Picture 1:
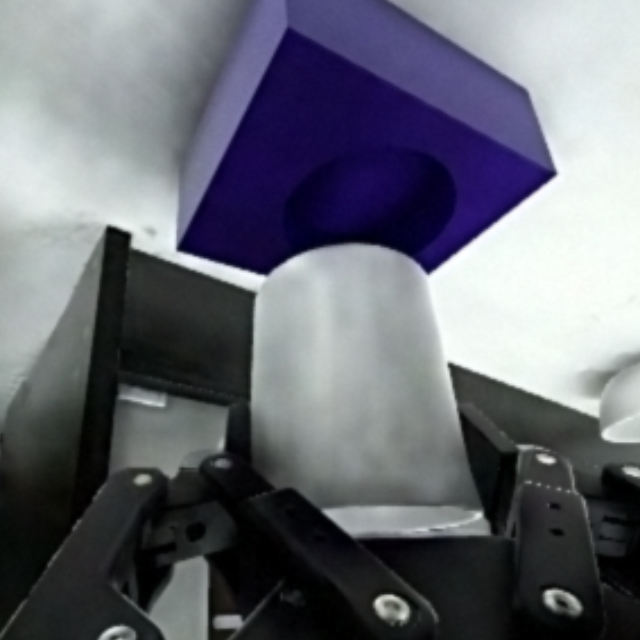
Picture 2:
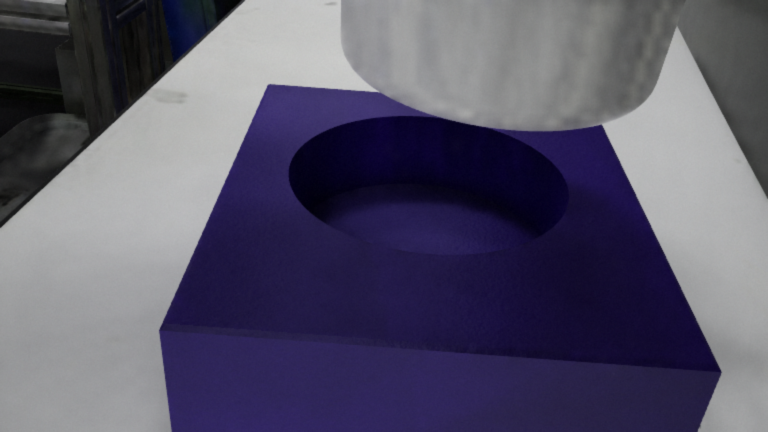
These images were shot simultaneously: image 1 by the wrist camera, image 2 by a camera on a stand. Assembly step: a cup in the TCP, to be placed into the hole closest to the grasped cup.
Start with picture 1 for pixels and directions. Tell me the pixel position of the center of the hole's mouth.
(366,219)
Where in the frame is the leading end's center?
(340,293)
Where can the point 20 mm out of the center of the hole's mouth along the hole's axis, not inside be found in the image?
(373,261)
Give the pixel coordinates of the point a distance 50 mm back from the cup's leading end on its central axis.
(351,423)
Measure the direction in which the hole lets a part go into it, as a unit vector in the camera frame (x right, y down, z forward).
[-0.04, -0.92, 0.40]
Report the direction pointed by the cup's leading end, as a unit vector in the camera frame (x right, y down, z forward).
[-0.02, -0.92, 0.38]
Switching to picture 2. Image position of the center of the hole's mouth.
(428,174)
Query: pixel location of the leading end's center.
(492,71)
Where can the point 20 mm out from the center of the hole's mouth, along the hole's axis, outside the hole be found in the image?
(437,96)
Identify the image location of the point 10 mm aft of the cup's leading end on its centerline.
(501,24)
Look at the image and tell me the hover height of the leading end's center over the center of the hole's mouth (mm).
30.0 mm
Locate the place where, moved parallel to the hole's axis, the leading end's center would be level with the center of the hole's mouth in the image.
(474,196)
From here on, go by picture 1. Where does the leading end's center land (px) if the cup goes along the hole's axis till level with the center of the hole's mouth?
(333,229)
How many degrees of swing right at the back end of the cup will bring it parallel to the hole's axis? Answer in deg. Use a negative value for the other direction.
1
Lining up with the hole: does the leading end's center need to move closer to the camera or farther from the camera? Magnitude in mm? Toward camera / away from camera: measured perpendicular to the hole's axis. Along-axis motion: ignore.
closer, 2.2 mm
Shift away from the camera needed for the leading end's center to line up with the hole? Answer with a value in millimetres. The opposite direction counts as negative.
-2.2
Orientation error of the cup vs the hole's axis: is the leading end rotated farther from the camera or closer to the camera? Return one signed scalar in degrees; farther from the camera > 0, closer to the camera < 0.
-1
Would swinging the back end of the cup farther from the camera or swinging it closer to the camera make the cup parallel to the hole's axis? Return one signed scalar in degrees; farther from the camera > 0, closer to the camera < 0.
-1
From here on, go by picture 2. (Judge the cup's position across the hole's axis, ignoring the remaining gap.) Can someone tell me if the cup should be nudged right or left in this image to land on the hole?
It should be nudged left.
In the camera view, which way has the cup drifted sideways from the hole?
To the right
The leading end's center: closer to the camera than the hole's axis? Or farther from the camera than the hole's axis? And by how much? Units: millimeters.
closer, 7.6 mm
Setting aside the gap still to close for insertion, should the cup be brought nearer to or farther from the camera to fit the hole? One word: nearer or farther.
farther
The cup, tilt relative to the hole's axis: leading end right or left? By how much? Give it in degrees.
left, 1 deg
